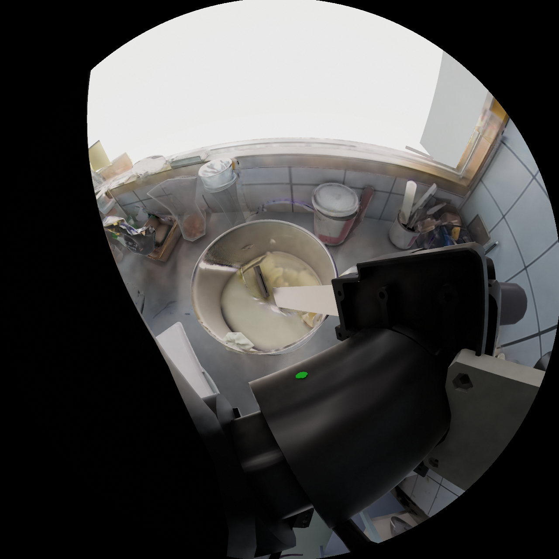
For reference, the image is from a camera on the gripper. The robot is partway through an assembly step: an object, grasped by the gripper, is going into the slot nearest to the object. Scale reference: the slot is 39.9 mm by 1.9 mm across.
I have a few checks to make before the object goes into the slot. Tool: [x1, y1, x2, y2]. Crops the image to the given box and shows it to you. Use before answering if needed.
[220, 230, 320, 330]
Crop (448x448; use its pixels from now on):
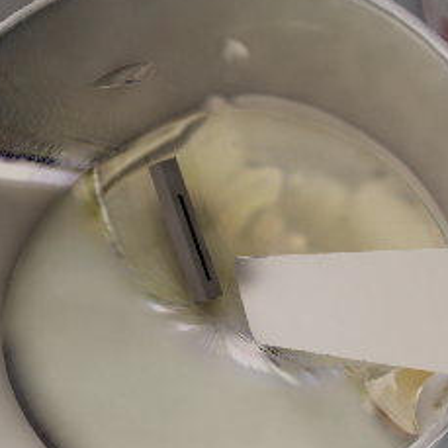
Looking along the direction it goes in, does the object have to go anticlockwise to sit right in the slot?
Yes
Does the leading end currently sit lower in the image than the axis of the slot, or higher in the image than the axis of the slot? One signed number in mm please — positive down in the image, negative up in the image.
30
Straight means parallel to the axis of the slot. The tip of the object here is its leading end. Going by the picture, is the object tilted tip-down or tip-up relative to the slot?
tip-up
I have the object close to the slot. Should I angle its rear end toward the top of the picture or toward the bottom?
Top
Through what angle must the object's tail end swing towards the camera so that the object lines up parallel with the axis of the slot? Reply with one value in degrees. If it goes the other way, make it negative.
-0.6
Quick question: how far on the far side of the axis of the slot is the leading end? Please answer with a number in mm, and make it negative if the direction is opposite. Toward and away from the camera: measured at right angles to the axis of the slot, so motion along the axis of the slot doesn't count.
16
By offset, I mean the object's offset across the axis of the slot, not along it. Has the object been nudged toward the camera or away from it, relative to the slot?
Away from it
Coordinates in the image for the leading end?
(243, 300)
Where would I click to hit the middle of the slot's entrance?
(194, 237)
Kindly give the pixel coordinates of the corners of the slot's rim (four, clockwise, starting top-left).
(177, 195), (181, 194), (211, 279), (207, 281)
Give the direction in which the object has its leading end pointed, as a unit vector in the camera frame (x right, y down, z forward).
[-0.44, 0.05, 0.90]
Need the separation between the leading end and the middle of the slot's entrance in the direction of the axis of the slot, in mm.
8 mm
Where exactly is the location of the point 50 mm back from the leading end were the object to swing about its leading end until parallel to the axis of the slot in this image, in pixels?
(297, 298)
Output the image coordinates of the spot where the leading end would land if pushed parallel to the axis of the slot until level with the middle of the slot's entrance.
(235, 300)
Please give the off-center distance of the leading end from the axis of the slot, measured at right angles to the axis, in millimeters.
34 mm
